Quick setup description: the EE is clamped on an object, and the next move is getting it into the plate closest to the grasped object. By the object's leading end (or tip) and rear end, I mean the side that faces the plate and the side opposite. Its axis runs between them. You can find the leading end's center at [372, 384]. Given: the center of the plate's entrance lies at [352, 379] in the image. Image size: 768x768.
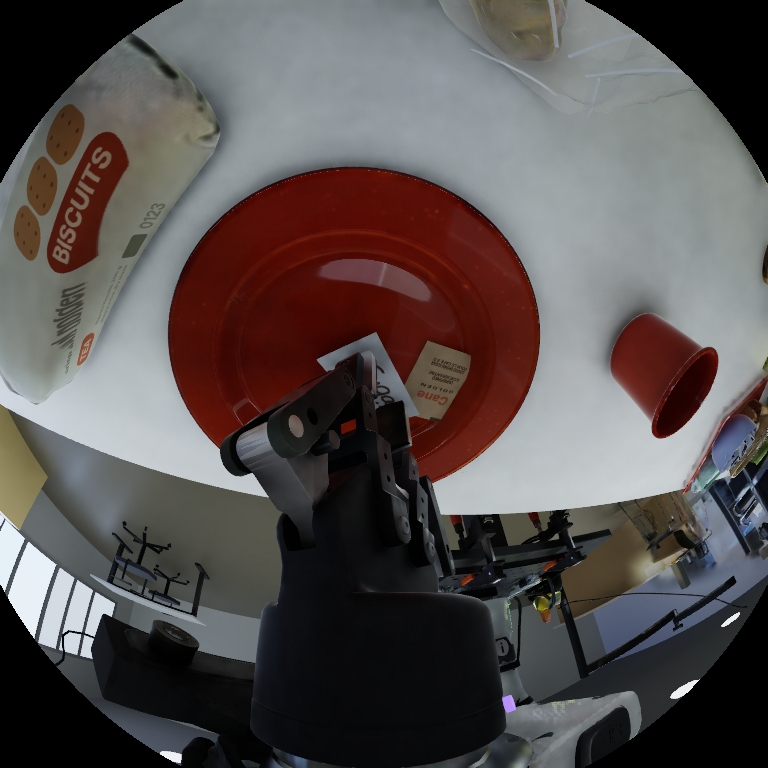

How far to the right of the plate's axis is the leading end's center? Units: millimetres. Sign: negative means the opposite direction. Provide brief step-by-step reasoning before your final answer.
Leading end at [372, 384], plate at [352, 379]
Gap along the axis ≈ 7.0 mm
Pushed straight in, it lands at [371, 378]
Its miss has a component of 19.4 px to the right
Scale that way ≈ 1.57 px/mm
Offset = 19.4 / 1.57 = 12.4 mm
Answer: 12.4
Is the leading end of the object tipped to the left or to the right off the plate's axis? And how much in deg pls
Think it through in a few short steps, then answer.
Leading end at [372, 384]
10 mm back along its center line: [369, 395]
If it were straight, that would be at [373, 394]
The difference has a component of 3.9 px to the left
At about 1.69 px/mm, that's 3.9 / 1.69 = 2.3 mm
Its rear end leans asin(2.3 / 10) = 13° that way, so its leading end points to the right
Answer: 13 degrees right
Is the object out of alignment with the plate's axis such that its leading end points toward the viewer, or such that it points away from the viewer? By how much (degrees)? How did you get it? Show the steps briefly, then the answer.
Leading end at [372, 384]
10 mm back along its center line: [369, 395]
If it were straight, that would be at [373, 394]
The difference has a component of 1.1 px away from the viewer
At about 1.34 px/mm, that's 1.1 / 1.34 = 0.8 mm
Its rear end leans asin(0.8 / 10) = 5° that way, so its leading end points toward the viewer
Answer: 5 degrees toward
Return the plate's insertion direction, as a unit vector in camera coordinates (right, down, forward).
[-0.07, -0.58, 0.81]
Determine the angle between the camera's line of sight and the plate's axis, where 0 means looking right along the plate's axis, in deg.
35
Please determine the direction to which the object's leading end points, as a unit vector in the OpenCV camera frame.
[0.16, -0.64, 0.75]
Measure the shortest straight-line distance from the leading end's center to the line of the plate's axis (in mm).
12.3
